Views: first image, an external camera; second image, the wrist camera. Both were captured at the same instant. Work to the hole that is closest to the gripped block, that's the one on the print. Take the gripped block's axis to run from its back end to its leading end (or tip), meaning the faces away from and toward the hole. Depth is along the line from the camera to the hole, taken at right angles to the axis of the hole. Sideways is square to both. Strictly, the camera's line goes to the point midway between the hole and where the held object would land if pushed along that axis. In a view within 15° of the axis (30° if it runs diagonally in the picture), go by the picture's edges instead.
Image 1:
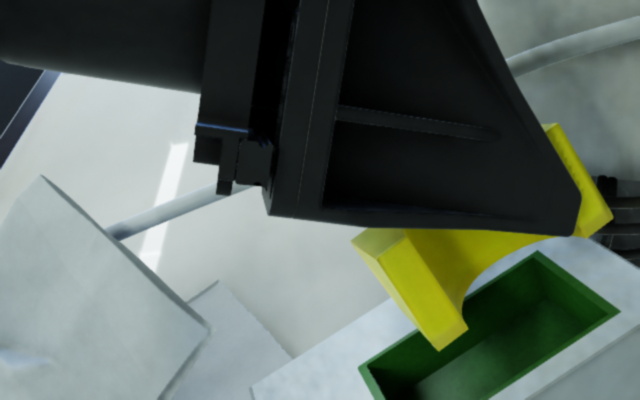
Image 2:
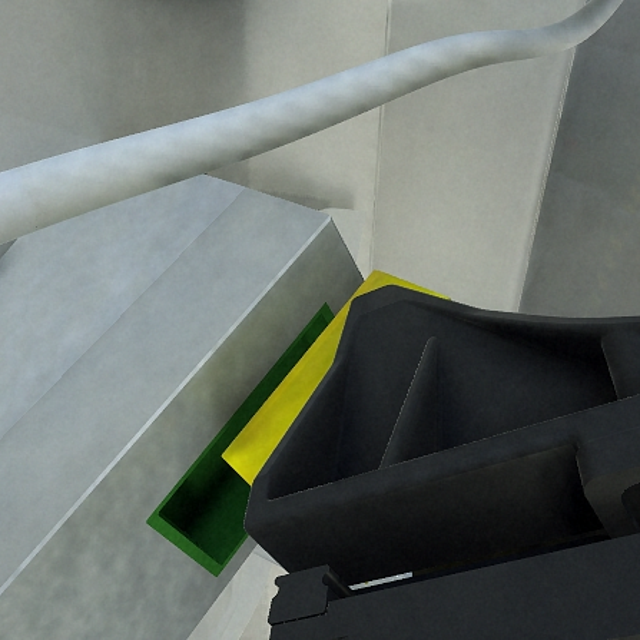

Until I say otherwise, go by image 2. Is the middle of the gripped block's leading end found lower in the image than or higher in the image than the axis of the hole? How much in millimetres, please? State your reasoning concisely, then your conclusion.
Leading end at [332, 392], hole at [272, 438]
Gap along the axis ≈ 12.2 mm
Pushed straight in, it lands at [301, 374]
Its miss has a component of 69.2 px toward the top of the picture
Scale that way ≈ 3.77 px/mm
Offset = 69.2 / 3.77 = 18.4 mm
Answer: 18.4 mm higher
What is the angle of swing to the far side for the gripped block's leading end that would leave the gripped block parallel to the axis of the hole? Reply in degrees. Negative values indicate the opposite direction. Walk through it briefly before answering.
Leading end at [332, 392]
10 mm back along its center line: [354, 404]
If it were straight, that would be at [360, 408]
The difference has a component of 5.8 px to the near side
At about 2.22 px/mm, that's 5.8 / 2.22 = 2.6 mm
Its back end leans asin(2.6 / 10) = 15° that way, so its leading end points to the far side
Answer: -15
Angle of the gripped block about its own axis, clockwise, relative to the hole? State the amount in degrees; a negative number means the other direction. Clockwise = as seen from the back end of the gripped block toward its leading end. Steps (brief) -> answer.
Across its leading end, its midline runs from [255, 489] to [401, 305]
Matched to the hole, that would run from [252, 486] to [403, 308]
So it's rolled about 2° counterclockwise
Answer: -2
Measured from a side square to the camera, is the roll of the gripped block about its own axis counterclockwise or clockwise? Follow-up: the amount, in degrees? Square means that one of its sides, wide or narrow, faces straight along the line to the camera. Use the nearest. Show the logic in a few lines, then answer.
Across its leading end, its midline runs from [255, 489] to [401, 305]
Square to the camera, that would run from [275, 501] to [385, 290]
So it's rolled about 14° clockwise
Answer: 14° clockwise
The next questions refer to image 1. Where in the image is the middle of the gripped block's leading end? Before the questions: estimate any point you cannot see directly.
[500, 269]
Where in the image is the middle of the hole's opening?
[478, 341]
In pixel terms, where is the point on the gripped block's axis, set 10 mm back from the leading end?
[483, 243]
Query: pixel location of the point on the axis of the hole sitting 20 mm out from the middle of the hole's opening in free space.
[455, 295]
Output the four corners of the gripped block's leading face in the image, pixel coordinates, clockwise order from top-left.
[401, 313], [550, 201], [614, 218], [439, 352]
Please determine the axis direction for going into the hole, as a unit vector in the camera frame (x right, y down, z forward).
[0.44, 0.76, 0.47]
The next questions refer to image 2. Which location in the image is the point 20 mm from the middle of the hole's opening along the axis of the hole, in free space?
[323, 472]
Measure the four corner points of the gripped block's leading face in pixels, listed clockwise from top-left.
[373, 269], [428, 339], [291, 519], [217, 455]
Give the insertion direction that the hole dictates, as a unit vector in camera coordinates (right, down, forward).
[-0.72, -0.25, 0.65]
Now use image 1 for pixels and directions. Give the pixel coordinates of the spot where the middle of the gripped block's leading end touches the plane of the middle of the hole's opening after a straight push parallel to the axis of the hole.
[511, 297]
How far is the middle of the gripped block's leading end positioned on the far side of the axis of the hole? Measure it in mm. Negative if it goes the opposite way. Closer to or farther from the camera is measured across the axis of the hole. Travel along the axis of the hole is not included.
11.6
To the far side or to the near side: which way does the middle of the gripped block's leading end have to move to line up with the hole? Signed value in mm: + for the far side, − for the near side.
-11.6
